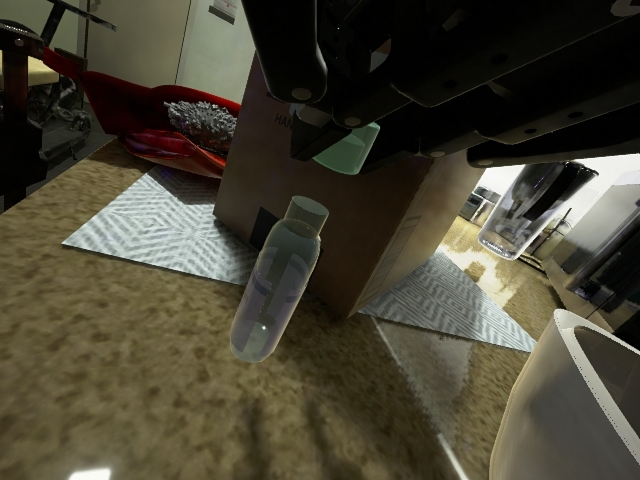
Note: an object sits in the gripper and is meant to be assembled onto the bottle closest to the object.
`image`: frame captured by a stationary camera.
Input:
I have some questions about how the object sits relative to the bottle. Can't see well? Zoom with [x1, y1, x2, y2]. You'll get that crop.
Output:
[260, 120, 390, 250]
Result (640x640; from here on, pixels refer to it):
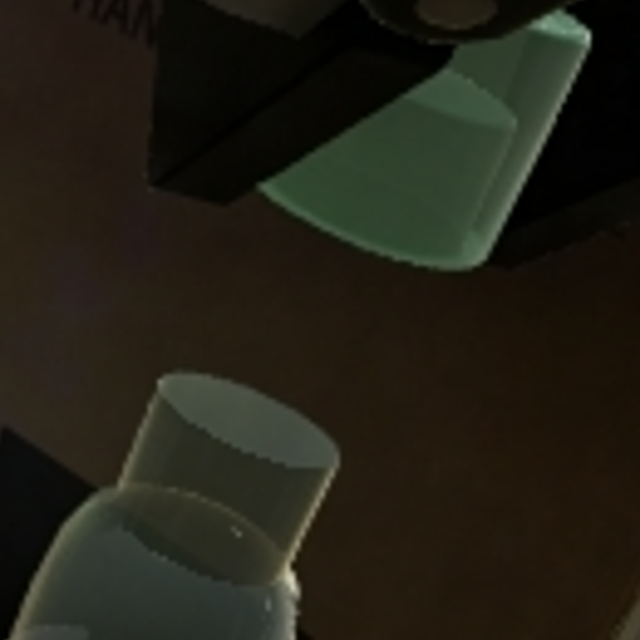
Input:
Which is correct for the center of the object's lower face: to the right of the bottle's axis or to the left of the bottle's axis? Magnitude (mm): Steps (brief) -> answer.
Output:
Leading end at [361, 204], bottle at [250, 419]
Gap along the axis ≈ 22.9 mm
Pushed straight on, it lands at [261, 428]
Its miss has a component of 13.4 px right
Scale that way ≈ 10.4 px/mm
Offset = 13.4 / 10.4 = 1.3 mm
Answer: 1.3 mm right
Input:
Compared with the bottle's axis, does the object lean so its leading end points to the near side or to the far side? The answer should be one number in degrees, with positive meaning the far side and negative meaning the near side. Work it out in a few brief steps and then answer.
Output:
If it were straight, the object would be seen about 82° from end-on
It's seen about 74° from end-on
Its top leans 82 - 74 = 8° to the near side, so its leading end points to the far side
Answer: 8
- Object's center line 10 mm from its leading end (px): [406, 97]
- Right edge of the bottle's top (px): [341, 460]
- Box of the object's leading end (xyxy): [233, 142, 485, 271]
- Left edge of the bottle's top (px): [159, 378]
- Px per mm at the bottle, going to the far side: 3.1
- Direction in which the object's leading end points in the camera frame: [-0.36, 0.78, 0.51]
